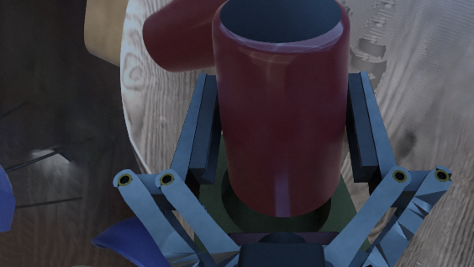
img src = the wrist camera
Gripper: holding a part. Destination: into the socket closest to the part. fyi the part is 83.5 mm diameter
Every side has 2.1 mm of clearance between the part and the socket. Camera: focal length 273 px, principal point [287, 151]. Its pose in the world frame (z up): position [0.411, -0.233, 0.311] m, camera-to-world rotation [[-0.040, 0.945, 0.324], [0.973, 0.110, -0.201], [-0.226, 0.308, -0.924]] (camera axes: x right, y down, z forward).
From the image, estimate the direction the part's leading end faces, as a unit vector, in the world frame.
[0.84, -0.08, -0.53]
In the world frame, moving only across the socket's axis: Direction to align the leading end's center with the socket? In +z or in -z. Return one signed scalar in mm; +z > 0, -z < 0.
7
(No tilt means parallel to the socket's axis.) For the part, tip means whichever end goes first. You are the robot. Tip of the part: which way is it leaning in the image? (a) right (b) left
a
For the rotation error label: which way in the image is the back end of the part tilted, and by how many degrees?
Left, 12°
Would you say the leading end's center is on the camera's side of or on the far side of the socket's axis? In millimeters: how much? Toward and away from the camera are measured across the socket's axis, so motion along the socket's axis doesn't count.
8 mm to the far side
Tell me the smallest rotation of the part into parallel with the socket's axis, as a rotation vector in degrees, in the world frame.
[-7, -5, -10]
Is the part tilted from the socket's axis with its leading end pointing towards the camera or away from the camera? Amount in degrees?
6° away
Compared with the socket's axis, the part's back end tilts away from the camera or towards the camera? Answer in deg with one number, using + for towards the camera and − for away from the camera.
6
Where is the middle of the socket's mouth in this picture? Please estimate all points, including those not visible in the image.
[278, 189]
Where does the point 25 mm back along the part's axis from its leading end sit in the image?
[284, 143]
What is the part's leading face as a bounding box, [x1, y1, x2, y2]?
[228, 125, 340, 217]
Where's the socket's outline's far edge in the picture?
[291, 151]
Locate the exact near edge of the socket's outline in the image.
[259, 240]
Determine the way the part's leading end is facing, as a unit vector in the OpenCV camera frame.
[0.01, 0.63, 0.78]
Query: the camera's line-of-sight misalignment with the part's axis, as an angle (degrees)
36
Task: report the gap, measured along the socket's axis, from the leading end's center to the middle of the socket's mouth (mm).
21
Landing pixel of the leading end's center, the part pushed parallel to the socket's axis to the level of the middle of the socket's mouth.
[278, 181]
